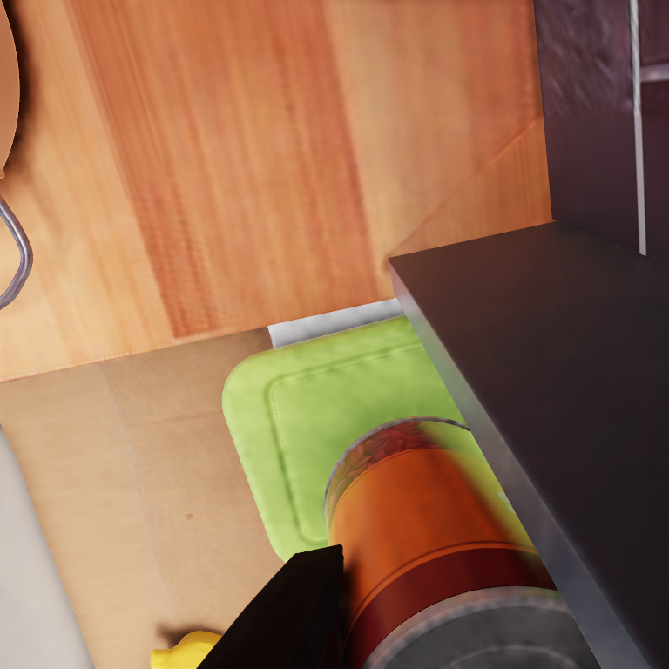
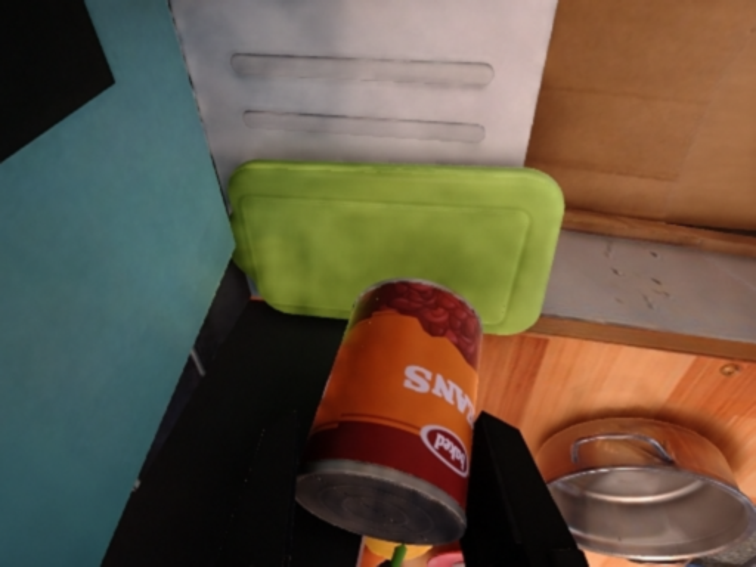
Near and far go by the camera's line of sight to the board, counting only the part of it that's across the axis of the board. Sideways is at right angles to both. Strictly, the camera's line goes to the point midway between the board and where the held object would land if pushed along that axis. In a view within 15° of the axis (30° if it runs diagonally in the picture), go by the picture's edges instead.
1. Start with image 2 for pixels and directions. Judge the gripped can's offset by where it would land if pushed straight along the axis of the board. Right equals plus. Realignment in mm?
-20 mm

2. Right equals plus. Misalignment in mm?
20 mm

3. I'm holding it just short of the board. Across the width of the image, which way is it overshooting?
To the right.

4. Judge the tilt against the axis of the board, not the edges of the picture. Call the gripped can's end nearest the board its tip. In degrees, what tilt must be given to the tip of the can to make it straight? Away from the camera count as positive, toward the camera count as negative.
+4°

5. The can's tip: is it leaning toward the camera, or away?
toward
